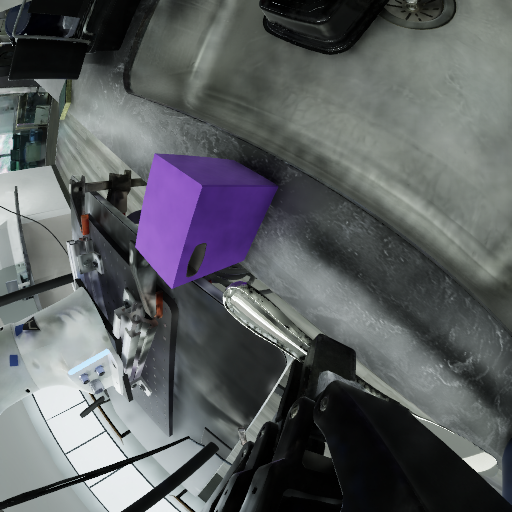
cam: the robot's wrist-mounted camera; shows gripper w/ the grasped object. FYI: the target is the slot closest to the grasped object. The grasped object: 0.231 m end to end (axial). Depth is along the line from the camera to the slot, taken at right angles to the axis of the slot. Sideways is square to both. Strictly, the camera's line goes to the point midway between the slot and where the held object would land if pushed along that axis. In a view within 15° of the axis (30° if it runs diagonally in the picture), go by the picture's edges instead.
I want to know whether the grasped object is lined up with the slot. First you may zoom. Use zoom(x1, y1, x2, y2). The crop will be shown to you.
zoom(110, 230, 320, 440)
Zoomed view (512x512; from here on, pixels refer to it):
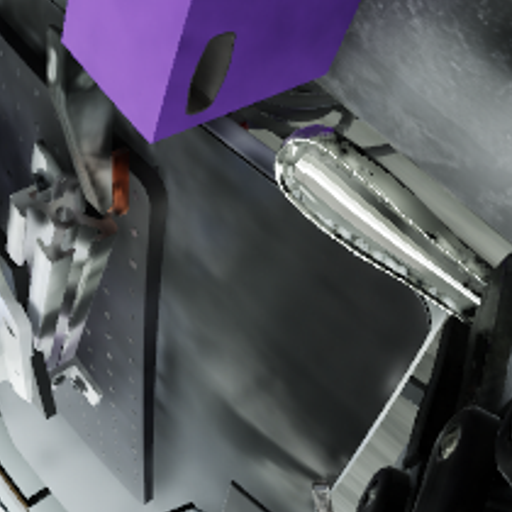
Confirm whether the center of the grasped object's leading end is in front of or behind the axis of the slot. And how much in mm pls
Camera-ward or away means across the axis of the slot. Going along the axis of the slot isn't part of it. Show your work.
Leading end at (284, 144), slot at (210, 74)
Gap along the axis ≈ 25.3 mm
Pushed straight in, it lands at (209, 74)
Its miss has a component of 0.8 px toward the viewer
Scale that way ≈ 2.21 px/mm
Offset = 0.8 / 2.21 = 0.4 mm
Answer: 0.4 mm in front
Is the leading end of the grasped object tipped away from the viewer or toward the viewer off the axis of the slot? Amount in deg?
3° toward
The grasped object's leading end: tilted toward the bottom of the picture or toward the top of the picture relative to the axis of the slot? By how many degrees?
3° down
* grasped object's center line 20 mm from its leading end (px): (357, 202)
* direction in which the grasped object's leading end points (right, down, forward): [-0.77, -0.57, 0.29]
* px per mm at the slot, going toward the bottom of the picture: 4.3
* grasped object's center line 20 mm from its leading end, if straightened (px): (353, 205)
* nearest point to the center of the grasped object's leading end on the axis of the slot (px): (285, 144)
